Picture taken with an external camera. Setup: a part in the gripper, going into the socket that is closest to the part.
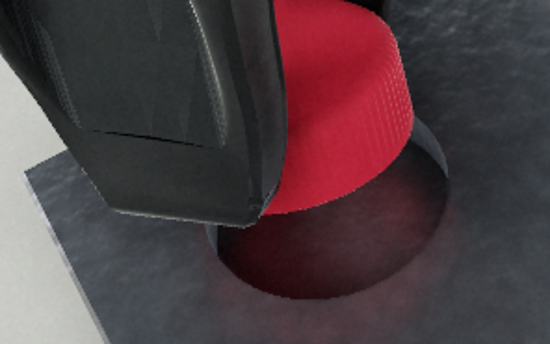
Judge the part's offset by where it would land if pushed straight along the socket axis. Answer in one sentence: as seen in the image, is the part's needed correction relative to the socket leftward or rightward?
Its needed correction is rightward.
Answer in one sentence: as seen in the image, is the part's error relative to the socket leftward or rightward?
Its error is leftward.
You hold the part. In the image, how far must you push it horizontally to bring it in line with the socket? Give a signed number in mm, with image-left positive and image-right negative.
-1.6 mm
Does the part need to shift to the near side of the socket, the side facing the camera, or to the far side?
near
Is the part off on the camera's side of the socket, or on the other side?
the other side
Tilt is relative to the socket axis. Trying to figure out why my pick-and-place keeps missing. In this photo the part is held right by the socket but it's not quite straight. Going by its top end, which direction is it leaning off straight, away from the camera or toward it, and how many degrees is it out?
Away from the camera, 17°
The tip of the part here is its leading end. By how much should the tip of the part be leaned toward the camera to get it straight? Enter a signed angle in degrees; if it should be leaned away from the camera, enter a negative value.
-17°
